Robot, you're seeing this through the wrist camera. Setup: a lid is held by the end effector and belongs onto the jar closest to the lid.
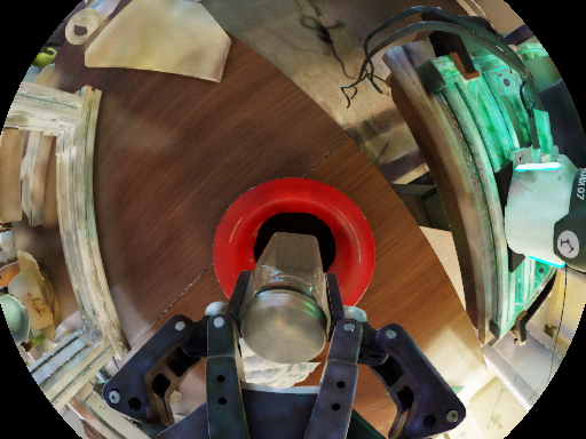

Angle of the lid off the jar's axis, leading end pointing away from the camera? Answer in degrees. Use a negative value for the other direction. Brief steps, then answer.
If it were straight, the lid would be seen about 38° from end-on
It's seen about 44° from end-on
Its tail end leans 44 - 38 = 6° away from the camera, so its leading end points toward the camera
So: -6
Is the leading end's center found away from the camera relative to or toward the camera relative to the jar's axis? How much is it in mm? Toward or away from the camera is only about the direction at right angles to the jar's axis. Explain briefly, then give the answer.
Leading end at [285, 323], jar at [285, 318]
Gap along the axis ≈ 4.3 mm
Pushed straight on, it lands at [286, 319]
Its miss has a component of 0.5 px away from the camera
Scale that way ≈ 1.38 px/mm
Offset = 0.5 / 1.38 = 0.4 mm
So: away, 0.4 mm
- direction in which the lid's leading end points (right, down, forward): [0.04, -0.26, 0.97]
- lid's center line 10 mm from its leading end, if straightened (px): [284, 335]
